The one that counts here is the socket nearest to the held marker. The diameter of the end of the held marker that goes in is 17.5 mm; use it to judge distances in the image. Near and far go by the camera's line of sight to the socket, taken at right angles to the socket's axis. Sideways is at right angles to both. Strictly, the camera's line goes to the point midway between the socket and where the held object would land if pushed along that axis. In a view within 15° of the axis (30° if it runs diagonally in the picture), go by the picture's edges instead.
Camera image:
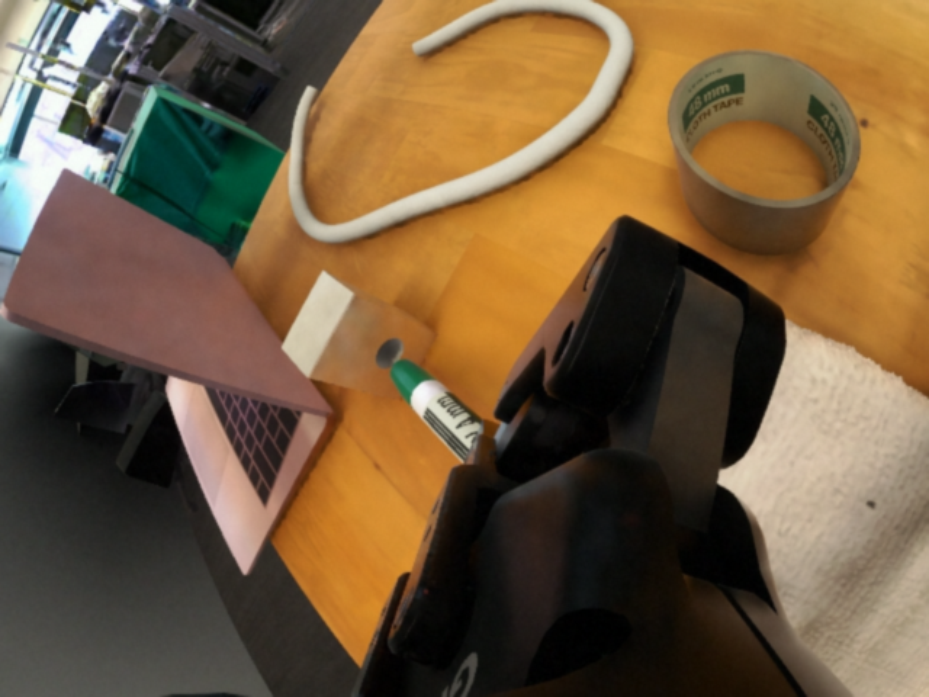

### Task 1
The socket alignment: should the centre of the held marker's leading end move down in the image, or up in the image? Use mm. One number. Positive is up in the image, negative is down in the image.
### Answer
3
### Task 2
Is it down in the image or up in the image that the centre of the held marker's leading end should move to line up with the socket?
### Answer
up
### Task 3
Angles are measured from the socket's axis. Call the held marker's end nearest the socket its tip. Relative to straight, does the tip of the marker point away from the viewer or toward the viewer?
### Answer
away
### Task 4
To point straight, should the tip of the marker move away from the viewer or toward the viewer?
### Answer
toward
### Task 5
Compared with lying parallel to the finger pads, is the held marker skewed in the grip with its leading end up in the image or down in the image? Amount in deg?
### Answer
1 degree up
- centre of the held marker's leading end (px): [401, 370]
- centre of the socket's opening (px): [389, 353]
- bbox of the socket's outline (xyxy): [375, 338, 403, 368]
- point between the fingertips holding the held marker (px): [493, 463]
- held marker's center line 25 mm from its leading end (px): [420, 390]
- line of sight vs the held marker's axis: 31 degrees
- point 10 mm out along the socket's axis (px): [401, 362]
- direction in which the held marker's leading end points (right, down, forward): [-0.47, -0.33, 0.82]
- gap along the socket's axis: 12 mm
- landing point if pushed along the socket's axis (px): [387, 359]
